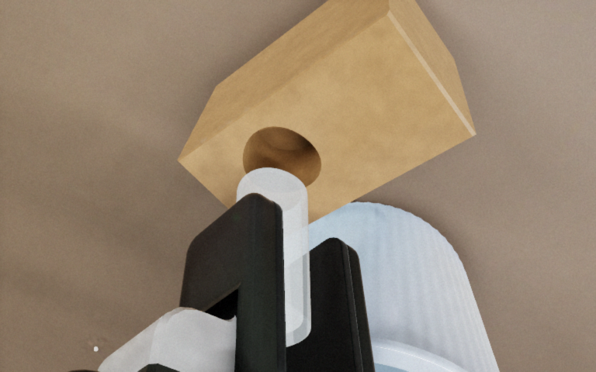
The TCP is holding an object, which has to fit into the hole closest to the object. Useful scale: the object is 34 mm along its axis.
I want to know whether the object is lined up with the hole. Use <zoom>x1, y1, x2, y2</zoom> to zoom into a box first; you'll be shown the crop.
<zoom>190, 60, 400, 270</zoom>
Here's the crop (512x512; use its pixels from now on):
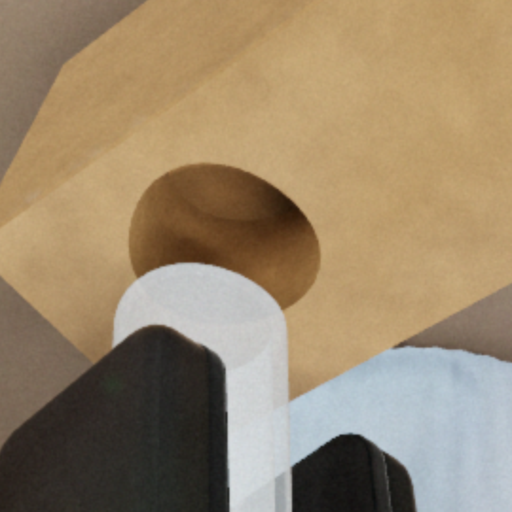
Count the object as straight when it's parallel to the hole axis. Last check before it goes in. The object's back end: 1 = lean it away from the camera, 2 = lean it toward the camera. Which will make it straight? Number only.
2
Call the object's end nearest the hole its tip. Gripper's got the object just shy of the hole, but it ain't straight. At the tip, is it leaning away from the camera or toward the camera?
Toward
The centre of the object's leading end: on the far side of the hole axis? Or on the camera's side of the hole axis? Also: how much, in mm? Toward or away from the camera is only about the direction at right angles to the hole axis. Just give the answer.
6.6 mm to the far side
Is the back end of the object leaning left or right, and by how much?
Right, 9°
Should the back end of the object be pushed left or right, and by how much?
Left, 9°
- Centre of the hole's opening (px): (221, 249)
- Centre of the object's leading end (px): (197, 327)
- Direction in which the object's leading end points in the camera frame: [-0.03, -0.69, 0.72]
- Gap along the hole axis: 3.6 mm
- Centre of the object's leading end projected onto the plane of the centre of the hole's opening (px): (203, 303)
